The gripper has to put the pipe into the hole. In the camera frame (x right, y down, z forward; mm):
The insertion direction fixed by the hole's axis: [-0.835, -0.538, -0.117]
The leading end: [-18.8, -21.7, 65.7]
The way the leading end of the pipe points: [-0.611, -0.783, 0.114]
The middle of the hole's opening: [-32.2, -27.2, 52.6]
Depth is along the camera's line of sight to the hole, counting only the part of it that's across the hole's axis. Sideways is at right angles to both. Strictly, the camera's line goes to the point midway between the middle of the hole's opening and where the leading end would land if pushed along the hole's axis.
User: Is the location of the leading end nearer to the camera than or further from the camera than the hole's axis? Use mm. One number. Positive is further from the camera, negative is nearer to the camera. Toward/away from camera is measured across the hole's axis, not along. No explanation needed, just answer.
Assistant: 12

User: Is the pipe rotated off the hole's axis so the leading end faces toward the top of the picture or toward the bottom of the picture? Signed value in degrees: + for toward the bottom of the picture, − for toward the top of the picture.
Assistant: -18

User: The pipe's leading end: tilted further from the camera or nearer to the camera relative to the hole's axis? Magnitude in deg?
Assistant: 16° further
